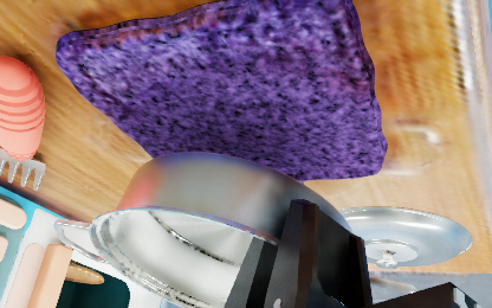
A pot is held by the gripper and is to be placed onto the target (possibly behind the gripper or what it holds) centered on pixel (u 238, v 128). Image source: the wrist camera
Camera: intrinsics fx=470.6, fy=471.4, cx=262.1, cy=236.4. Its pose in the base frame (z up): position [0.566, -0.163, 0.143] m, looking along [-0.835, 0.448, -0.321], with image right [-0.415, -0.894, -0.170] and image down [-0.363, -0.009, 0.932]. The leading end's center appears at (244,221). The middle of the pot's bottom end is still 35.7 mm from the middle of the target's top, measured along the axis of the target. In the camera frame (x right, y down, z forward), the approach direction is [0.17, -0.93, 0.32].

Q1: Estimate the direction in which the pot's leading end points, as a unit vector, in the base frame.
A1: [-0.17, -0.06, -0.98]

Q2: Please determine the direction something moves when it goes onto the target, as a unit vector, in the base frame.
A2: [0.00, 0.00, -1.00]

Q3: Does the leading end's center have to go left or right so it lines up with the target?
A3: left

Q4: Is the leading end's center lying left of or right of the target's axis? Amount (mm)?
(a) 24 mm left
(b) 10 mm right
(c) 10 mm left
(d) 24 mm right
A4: b

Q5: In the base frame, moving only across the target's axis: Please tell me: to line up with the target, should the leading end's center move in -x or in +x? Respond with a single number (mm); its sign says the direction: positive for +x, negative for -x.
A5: +13

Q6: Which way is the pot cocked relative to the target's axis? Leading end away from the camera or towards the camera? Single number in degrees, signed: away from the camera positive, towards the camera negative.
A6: +6

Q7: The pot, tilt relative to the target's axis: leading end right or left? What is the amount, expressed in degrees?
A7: right, 8 degrees

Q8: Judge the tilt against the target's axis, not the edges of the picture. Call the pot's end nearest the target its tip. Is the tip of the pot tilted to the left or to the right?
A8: The tip is tilted to the right.

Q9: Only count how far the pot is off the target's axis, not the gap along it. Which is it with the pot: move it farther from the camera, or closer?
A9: Move it closer to the camera, 9 mm.

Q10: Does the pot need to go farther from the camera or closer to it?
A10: Closer to the camera, by 9 mm.

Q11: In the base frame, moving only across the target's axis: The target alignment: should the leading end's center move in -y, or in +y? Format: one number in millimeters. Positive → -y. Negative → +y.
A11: -4
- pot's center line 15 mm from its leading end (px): (232,253)
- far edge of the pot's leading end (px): (232,260)
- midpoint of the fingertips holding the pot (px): (311,224)
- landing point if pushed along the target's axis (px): (259,144)
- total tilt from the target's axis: 10 degrees
